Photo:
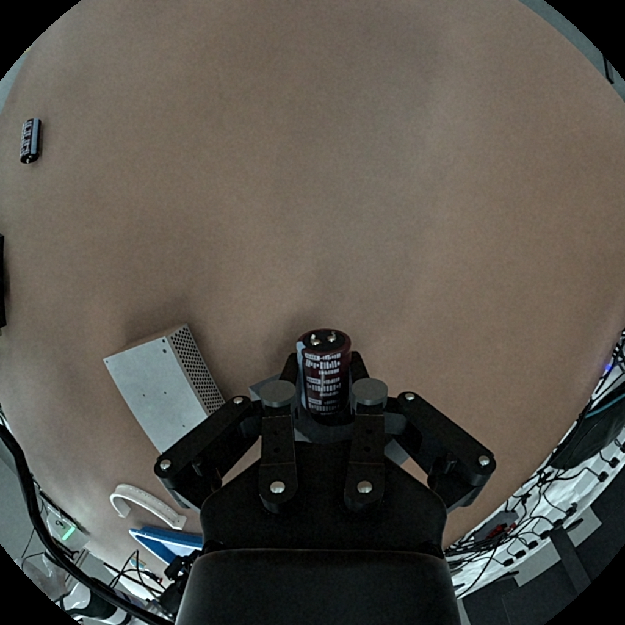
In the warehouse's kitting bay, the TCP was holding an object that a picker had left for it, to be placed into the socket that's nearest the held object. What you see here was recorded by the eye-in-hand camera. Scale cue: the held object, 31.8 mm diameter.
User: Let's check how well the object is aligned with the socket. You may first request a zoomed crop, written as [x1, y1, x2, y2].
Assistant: [240, 330, 380, 470]
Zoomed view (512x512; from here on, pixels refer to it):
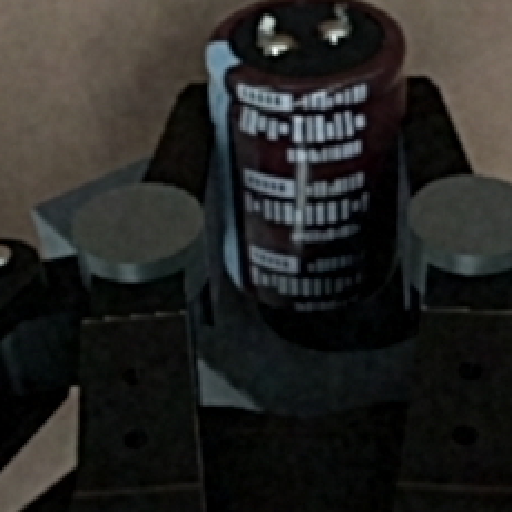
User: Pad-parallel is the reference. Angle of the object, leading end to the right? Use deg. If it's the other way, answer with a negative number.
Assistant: 0
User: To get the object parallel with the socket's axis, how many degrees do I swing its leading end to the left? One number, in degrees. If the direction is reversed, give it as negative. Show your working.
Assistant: Leading end at (312, 255)
50 mm back along its center line: (305, 14)
If it were straight, that would be at (270, 1)
The difference has a component of 32.8 px to the right
At about 6.3 px/mm, that's 32.8 / 6.3 = 5.2 mm
Its back end leans asin(5.2 / 50) = 6° that way, so its leading end points to the left
=> -6
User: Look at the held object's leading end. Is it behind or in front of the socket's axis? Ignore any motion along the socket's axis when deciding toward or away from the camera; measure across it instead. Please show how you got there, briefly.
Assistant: Leading end at (312, 255), socket at (358, 286)
Gap along the axis ≈ 4.8 mm
Pushed straight in, it lands at (316, 276)
Its miss has a component of 16.6 px away from the viewer
Scale that way ≈ 3.19 px/mm
Offset = 16.6 / 3.19 = 5.2 mm
=> Behind
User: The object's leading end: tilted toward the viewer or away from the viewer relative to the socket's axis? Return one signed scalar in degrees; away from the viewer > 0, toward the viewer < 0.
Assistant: +8
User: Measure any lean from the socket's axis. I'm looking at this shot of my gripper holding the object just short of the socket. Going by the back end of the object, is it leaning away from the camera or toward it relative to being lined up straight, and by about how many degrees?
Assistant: Toward the camera, 8°
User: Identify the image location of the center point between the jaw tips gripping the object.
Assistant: (309, 133)
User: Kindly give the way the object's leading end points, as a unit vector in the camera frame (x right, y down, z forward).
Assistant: [0.05, 0.92, 0.40]
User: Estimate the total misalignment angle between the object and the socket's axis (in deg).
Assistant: 10 degrees
